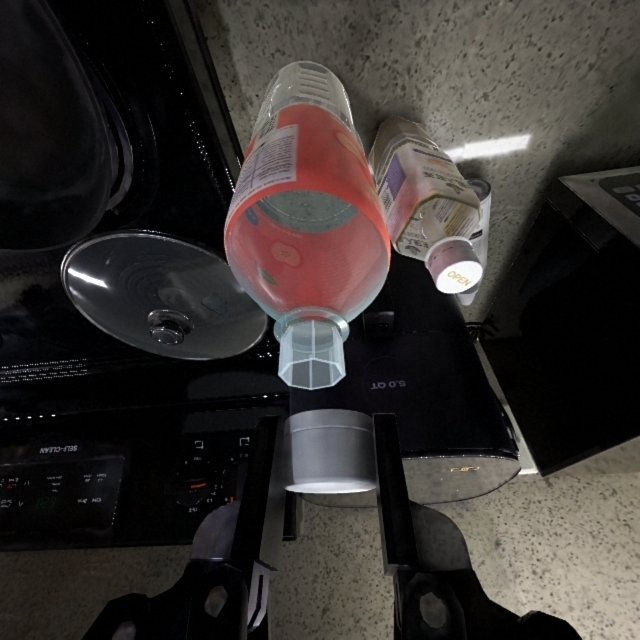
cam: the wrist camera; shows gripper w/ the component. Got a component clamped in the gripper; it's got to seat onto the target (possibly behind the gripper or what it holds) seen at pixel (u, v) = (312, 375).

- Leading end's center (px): (329, 422)
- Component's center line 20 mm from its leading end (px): (331, 488)
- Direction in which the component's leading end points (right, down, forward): [-0.01, -0.81, 0.59]
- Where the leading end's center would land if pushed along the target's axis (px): (326, 377)
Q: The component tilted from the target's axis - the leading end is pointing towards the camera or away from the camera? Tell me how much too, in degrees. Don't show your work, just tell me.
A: Towards, 2 degrees
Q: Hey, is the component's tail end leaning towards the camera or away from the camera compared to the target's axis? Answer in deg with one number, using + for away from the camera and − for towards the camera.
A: 2
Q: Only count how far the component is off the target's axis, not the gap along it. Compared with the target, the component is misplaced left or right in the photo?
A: Right
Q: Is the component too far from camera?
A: Yes
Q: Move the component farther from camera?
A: No
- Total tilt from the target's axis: 3 degrees
